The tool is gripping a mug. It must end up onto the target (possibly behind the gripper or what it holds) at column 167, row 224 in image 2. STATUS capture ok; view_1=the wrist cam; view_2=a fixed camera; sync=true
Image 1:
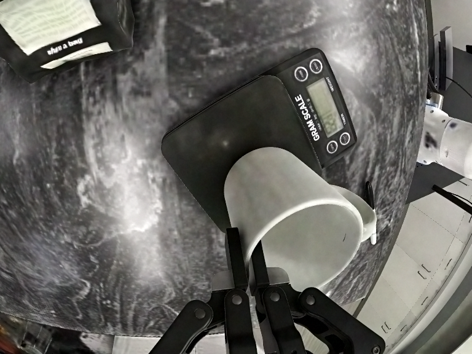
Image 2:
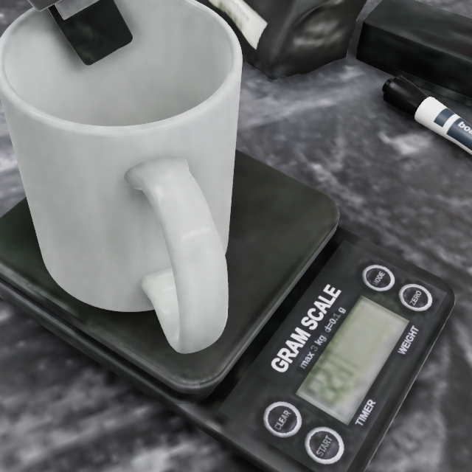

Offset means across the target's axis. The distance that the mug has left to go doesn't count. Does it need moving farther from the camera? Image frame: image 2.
Yes.

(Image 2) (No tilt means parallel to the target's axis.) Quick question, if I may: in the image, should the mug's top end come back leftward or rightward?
It should come back 2° rightward.

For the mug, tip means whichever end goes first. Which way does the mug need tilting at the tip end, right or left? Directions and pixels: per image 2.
Left

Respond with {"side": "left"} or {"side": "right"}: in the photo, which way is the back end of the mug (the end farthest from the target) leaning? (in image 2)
{"side": "left"}

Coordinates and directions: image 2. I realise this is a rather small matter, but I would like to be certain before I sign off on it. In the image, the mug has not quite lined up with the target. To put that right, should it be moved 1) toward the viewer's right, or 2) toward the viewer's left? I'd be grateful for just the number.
1
